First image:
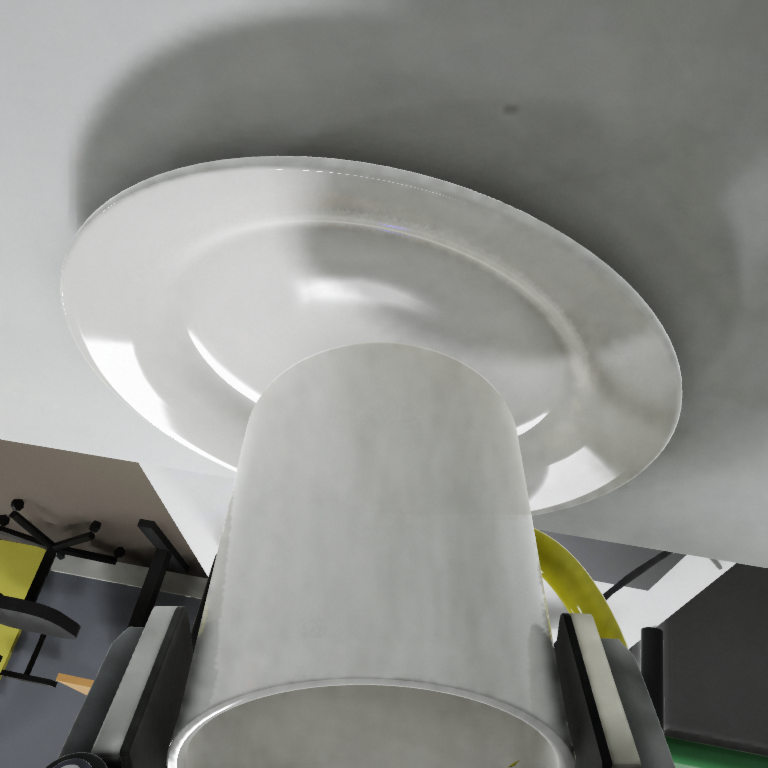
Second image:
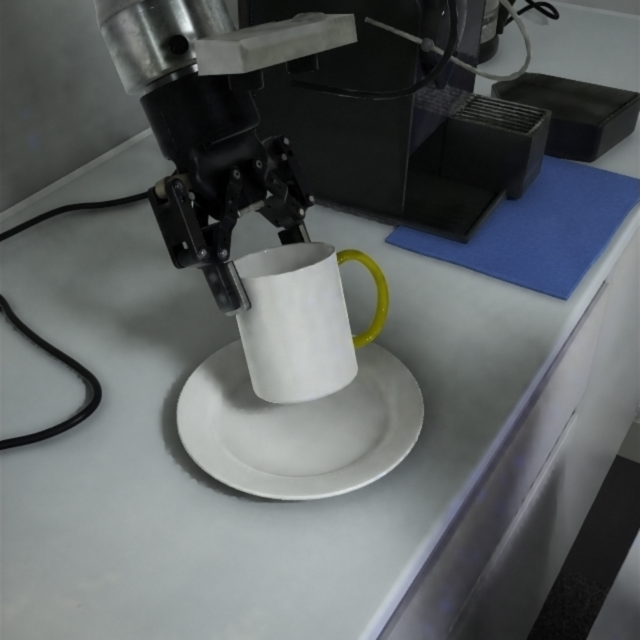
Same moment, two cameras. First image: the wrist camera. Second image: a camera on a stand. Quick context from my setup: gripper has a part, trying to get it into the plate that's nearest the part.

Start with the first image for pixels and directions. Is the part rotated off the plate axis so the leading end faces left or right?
Left
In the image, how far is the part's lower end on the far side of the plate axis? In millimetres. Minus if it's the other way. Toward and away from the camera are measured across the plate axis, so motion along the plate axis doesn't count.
-2
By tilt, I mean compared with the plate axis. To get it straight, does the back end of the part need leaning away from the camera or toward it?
Away from the camera
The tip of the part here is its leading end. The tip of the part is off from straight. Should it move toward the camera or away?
toward
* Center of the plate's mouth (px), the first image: [360, 399]
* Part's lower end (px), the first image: [381, 444]
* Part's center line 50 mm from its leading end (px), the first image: [377, 583]
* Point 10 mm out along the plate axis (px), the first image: [353, 426]
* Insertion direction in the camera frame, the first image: [0.19, -0.84, 0.52]
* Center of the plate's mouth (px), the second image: [300, 402]
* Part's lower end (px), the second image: [306, 381]
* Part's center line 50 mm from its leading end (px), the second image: [293, 320]
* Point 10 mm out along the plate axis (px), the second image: [299, 393]
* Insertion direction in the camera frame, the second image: [0.01, 0.79, 0.61]
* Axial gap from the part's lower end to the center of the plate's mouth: 15 mm
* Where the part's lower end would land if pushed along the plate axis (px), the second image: [306, 395]
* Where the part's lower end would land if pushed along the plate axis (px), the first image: [390, 403]
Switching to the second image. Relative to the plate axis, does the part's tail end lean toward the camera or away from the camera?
Away
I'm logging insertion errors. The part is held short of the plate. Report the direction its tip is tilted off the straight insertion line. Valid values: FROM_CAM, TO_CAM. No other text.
TO_CAM
